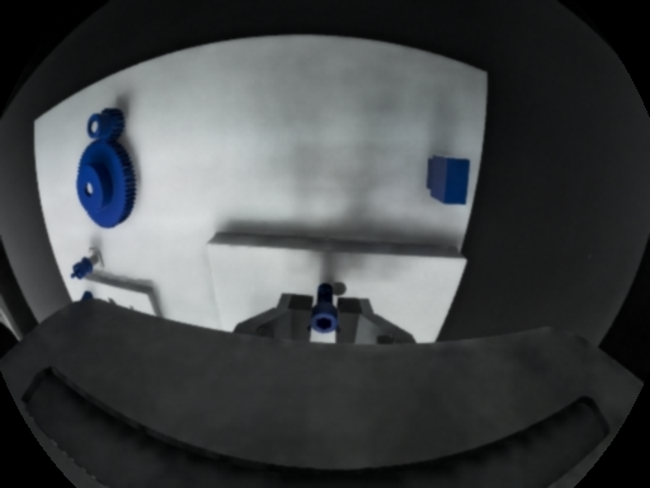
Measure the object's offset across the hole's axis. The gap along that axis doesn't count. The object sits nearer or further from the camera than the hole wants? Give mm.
Nearer, 2.0 mm.
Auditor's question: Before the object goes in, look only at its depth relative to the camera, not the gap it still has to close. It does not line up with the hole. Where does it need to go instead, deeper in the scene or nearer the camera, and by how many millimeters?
Deeper in the scene, 2.0 mm
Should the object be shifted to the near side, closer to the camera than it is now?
No
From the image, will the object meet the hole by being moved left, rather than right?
No
